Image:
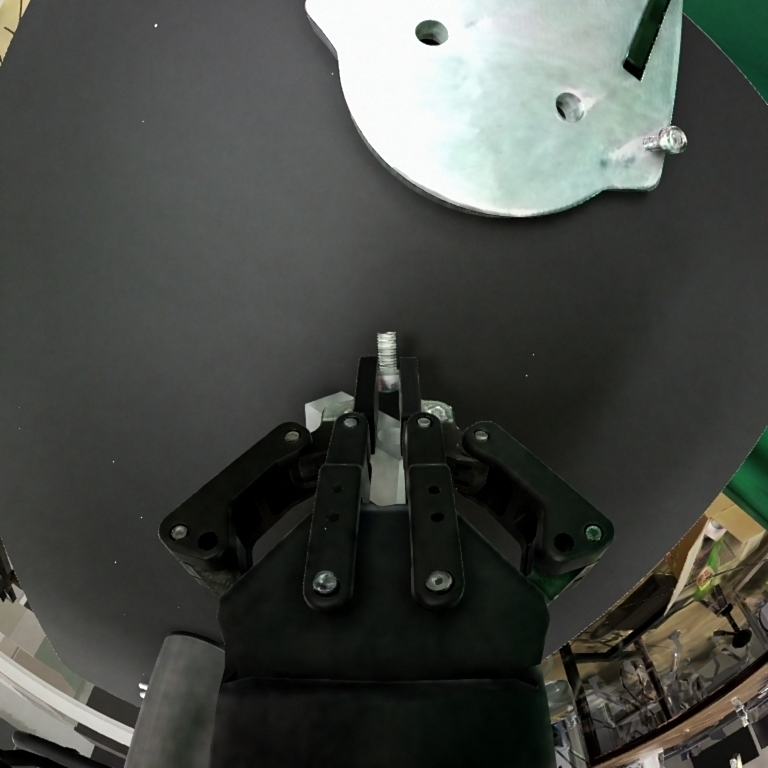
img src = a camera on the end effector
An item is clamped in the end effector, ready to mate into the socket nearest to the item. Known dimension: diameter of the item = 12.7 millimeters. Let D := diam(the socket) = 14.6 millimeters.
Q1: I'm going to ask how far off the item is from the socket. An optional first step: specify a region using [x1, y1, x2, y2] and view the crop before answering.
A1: [310, 320, 500, 510]
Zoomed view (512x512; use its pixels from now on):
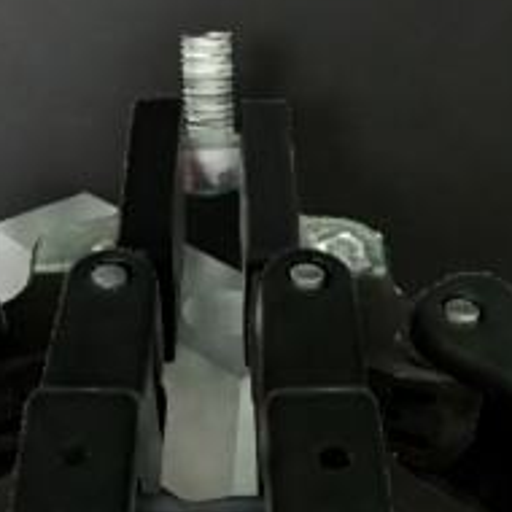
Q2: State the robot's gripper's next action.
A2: Swing the item's tail end 4 degrees to the right and 11 degrees toward the viewer, pivoting on its leading end. Move the item 3 mm to the right and 2 mm toward the viewer. Then push it straight in.
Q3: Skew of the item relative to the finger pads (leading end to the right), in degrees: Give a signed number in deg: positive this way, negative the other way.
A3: 1
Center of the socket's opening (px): (225, 311)
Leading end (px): (210, 187)
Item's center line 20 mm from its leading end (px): (207, 61)
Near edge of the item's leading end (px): (209, 197)
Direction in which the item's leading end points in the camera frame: [0.03, 0.97, 0.22]
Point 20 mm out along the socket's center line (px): (231, 203)
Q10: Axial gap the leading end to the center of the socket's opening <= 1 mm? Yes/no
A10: No
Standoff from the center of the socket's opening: 22 mm
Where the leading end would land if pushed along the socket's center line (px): (205, 304)
